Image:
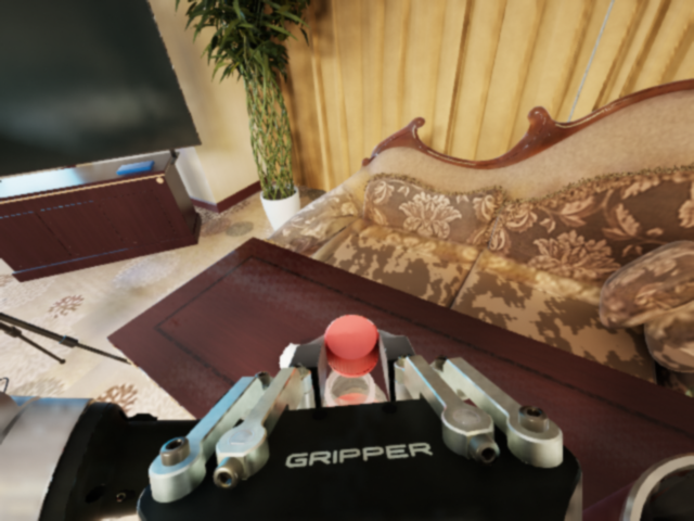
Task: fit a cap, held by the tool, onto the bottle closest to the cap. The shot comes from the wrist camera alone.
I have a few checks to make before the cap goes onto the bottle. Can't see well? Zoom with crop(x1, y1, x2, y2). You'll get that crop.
crop(270, 290, 400, 420)
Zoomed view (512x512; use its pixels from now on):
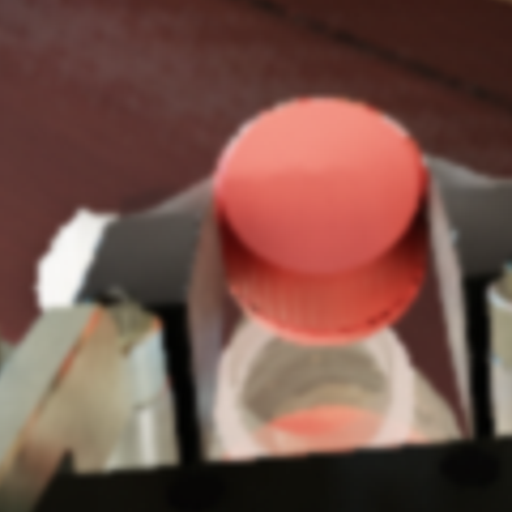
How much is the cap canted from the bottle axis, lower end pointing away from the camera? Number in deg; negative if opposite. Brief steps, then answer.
If it were straight, the cap would be seen about 34° from end-on
It's seen about 29° from end-on
Its top leans 34 - 29 = 5° nearer to the camera, so its lower end points further from the camera
Answer: 5
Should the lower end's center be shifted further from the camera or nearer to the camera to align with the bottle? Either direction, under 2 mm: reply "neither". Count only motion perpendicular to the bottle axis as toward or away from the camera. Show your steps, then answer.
Lower end at (324, 245), bottle at (313, 388)
Gap along the axis ≈ 30.7 mm
Pushed straight on, it lands at (336, 353)
Its miss has a component of 31.3 px further from the camera
Scale that way ≈ 5.85 px/mm
Offset = 31.3 / 5.85 = 5.4 mm
Answer: nearer
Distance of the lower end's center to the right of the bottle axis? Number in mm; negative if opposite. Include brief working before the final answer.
Lower end at (324, 245), bottle at (313, 388)
Gap along the axis ≈ 30.7 mm
Pushed straight on, it lands at (336, 353)
Its miss has a component of 26.7 px to the right
Scale that way ≈ 6.15 px/mm
Offset = 26.7 / 6.15 = 4.3 mm
Answer: 4.3
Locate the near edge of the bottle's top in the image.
(324, 492)
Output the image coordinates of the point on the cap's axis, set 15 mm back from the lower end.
(320, 190)
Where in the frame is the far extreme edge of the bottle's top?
(303, 297)
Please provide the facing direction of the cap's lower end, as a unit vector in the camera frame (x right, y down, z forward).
[0.05, 0.72, 0.69]
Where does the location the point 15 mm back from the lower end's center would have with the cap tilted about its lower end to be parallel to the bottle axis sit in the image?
(318, 183)
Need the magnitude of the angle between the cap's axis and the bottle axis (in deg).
5 degrees
